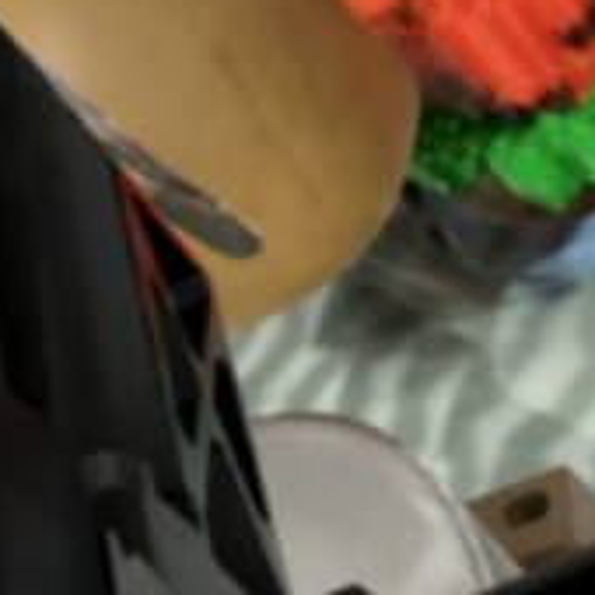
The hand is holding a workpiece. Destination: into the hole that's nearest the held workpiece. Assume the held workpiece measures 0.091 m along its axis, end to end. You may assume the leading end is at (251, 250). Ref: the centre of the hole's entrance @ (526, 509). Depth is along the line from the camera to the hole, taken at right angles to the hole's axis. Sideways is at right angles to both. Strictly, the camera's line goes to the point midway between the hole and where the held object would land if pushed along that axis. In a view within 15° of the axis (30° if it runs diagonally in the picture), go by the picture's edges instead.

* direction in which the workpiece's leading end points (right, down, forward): [0.45, 0.27, 0.85]
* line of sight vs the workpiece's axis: 29°
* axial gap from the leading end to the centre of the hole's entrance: 65.4 mm
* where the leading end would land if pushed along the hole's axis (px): (512, 498)
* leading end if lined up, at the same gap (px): (264, 260)

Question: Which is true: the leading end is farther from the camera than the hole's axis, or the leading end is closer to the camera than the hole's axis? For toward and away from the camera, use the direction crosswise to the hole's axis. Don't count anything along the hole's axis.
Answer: farther

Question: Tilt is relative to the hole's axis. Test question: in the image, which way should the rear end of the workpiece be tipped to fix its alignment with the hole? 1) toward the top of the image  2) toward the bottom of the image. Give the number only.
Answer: 1

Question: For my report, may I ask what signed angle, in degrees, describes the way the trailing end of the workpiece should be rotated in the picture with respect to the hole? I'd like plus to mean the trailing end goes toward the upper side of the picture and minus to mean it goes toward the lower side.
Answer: +5°

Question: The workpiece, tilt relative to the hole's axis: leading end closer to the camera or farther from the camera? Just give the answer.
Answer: farther
